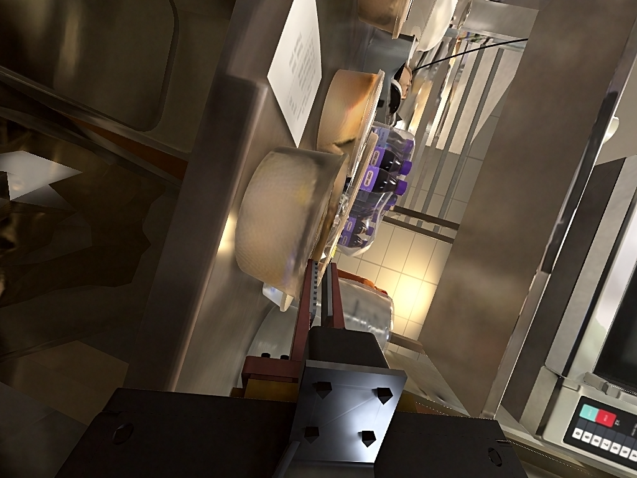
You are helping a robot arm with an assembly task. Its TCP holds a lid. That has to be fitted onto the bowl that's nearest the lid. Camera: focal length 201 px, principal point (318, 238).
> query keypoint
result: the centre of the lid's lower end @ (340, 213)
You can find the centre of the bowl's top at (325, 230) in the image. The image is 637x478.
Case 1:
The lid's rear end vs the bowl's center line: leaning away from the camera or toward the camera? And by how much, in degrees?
away, 1°

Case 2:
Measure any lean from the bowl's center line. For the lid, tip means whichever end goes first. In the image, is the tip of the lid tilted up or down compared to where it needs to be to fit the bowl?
up

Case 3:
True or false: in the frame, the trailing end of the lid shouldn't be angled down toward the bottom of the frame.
True

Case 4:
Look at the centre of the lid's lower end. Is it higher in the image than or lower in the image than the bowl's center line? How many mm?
higher, 20.2 mm

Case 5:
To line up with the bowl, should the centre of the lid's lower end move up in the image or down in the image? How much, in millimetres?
down, 20.2 mm
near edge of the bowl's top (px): (315, 233)
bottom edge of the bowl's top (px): (303, 298)
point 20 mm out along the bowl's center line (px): (345, 237)
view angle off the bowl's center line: 85°
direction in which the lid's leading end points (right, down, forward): [-0.93, -0.37, 0.08]
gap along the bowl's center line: 7.7 mm
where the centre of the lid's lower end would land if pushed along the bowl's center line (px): (332, 211)
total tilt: 4°
